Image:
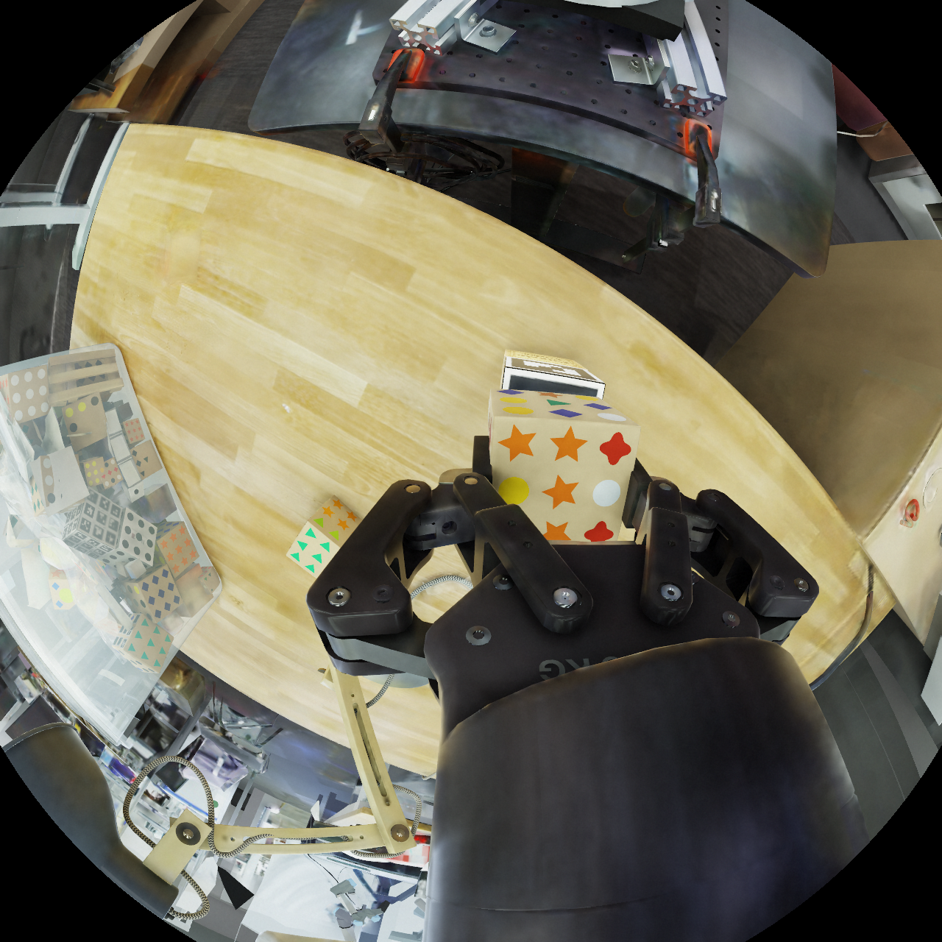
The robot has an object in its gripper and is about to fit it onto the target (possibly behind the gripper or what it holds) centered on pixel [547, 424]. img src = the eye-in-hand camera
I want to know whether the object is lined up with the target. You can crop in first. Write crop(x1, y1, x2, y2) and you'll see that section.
crop(440, 320, 710, 590)
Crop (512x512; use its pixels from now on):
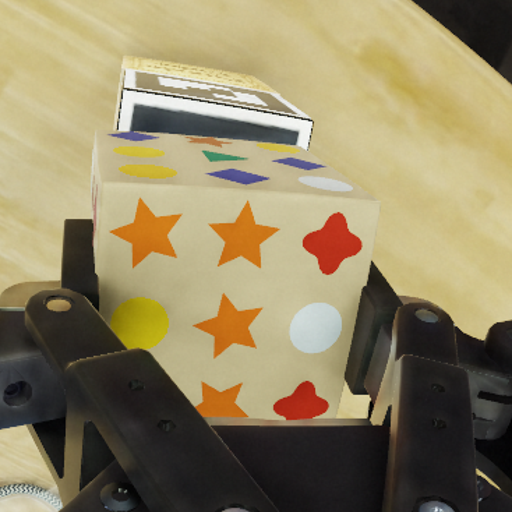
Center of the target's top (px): (203, 197)
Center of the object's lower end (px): (191, 237)
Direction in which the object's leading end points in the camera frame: [0.03, -0.38, 0.93]
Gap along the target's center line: 0.0112 m
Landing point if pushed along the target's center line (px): (188, 225)
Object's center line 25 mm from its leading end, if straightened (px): (199, 271)
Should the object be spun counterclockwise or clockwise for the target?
Clockwise
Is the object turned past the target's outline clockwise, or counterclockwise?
counterclockwise
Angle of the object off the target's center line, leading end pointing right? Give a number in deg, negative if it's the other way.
-4.0
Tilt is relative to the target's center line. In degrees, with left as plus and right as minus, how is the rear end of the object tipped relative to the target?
-4.0°
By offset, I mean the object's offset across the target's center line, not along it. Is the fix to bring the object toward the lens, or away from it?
Toward the lens, 6.9 mm.
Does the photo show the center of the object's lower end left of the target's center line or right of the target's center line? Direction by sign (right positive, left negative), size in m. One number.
-0.0064
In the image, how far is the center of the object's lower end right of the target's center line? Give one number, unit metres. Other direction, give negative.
-0.0064
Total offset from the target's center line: 0.0094 m
